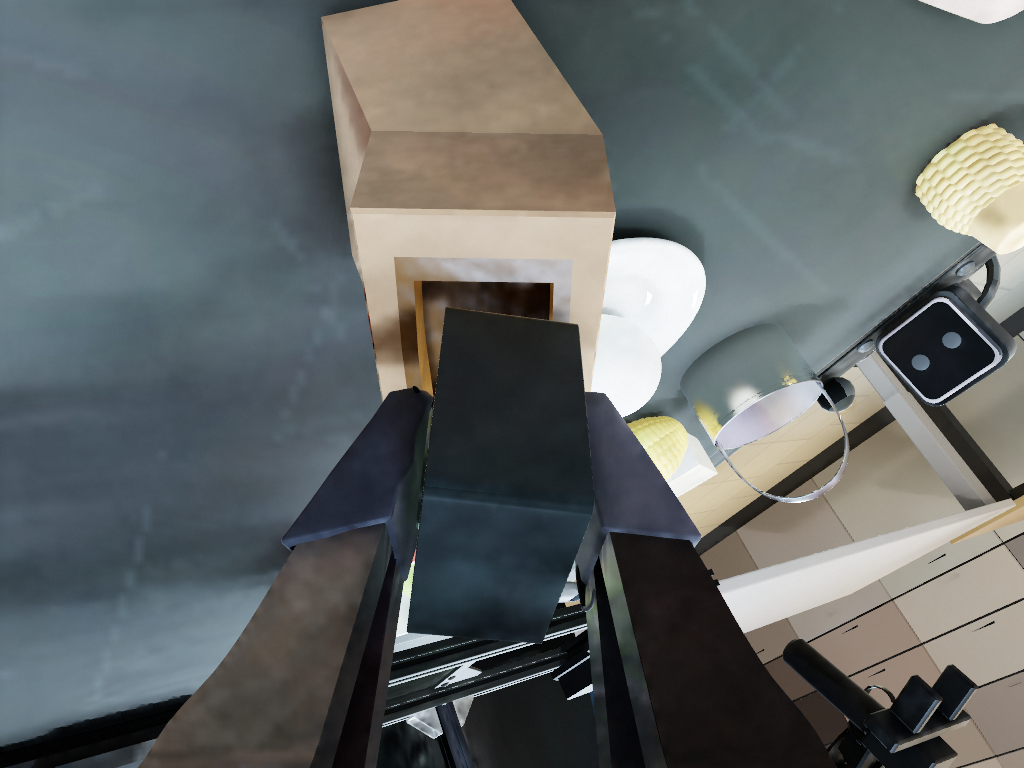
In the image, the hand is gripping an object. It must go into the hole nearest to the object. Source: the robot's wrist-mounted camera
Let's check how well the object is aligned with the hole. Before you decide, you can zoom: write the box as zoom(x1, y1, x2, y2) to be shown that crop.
zoom(310, 160, 760, 610)
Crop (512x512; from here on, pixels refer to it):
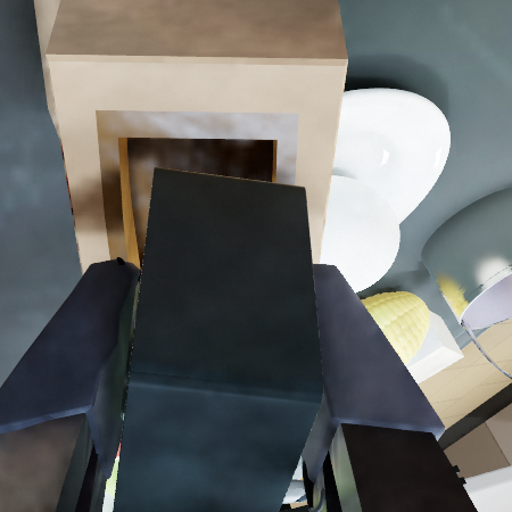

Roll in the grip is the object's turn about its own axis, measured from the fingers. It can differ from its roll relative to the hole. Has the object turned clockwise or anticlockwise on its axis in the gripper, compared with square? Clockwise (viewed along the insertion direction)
clockwise

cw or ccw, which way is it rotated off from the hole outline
cw

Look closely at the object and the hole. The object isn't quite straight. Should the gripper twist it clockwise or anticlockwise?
anticlockwise

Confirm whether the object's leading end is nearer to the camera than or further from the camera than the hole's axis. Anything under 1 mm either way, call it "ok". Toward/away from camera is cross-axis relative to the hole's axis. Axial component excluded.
further

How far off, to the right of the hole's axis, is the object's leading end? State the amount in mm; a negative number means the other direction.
2.1

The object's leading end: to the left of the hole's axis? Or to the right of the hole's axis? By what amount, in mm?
2.1 mm right

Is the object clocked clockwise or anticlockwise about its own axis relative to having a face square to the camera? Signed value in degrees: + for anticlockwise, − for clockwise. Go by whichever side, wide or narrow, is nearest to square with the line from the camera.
-7

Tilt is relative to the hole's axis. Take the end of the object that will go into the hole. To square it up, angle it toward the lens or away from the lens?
Toward the lens

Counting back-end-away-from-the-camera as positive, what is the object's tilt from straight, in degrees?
-3 degrees

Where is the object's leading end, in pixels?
(211, 265)

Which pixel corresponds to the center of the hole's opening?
(199, 235)

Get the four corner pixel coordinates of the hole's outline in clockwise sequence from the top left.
(114, 137), (280, 139), (267, 313), (133, 312)

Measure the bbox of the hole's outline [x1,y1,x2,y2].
[114, 137, 280, 313]

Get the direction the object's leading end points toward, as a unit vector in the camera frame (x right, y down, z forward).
[0.01, -0.69, 0.73]

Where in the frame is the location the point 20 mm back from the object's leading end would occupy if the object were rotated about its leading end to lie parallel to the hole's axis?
(209, 373)

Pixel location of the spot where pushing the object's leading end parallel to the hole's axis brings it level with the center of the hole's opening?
(212, 242)

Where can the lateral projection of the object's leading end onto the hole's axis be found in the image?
(198, 258)

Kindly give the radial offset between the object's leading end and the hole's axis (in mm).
2.6
